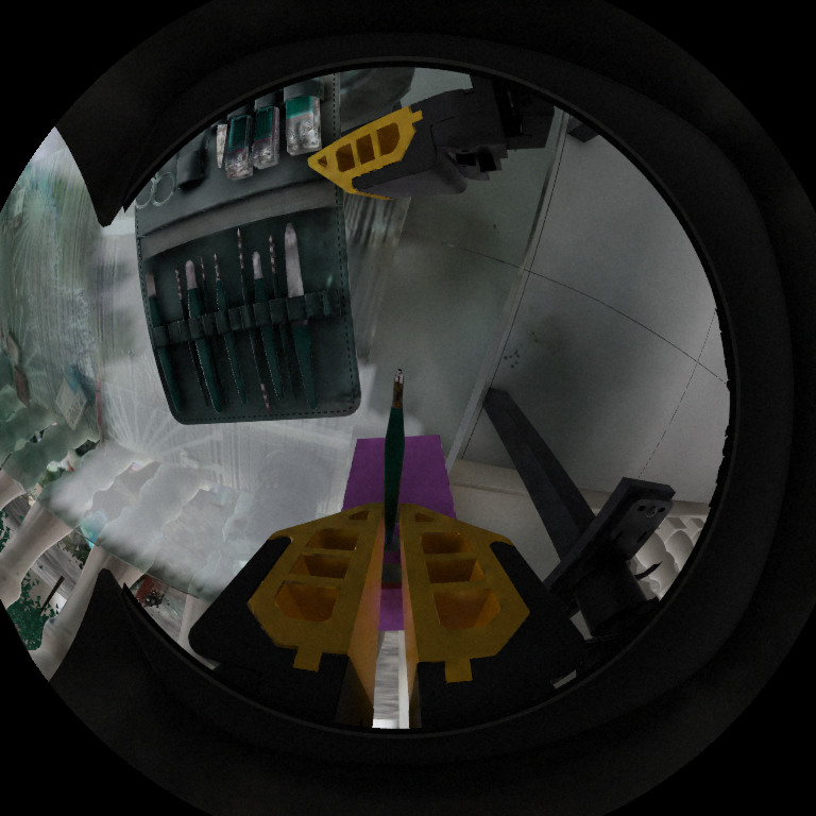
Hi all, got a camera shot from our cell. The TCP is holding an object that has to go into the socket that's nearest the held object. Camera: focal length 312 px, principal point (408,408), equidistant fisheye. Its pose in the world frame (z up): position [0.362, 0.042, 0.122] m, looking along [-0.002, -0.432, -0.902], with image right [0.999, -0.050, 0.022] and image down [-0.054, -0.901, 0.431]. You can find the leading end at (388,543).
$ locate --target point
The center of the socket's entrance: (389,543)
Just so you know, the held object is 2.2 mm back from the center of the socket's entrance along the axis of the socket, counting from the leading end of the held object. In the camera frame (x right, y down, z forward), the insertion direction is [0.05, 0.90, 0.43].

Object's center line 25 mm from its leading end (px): (390,507)
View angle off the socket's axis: 39.9 degrees
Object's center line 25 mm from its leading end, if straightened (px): (381,493)
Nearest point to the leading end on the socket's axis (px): (389,539)
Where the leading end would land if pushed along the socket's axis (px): (389,546)

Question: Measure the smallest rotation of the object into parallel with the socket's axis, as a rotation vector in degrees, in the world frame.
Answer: [-13, 0, 7]

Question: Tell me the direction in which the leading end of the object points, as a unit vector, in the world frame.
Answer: [-0.12, -0.97, -0.23]

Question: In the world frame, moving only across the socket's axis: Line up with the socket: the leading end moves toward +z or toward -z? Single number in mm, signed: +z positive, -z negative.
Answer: -2

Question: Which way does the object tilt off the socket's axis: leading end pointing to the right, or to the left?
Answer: Left

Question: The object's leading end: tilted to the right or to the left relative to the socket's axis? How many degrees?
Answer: 5.0 degrees left

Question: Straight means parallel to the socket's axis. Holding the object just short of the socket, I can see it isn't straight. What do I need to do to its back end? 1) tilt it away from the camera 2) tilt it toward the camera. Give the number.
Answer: 1

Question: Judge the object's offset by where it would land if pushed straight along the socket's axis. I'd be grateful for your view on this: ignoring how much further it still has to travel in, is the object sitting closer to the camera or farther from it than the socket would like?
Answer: closer

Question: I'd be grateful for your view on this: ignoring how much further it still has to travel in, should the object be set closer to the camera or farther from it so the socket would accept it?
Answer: farther
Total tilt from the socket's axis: 15.1 degrees
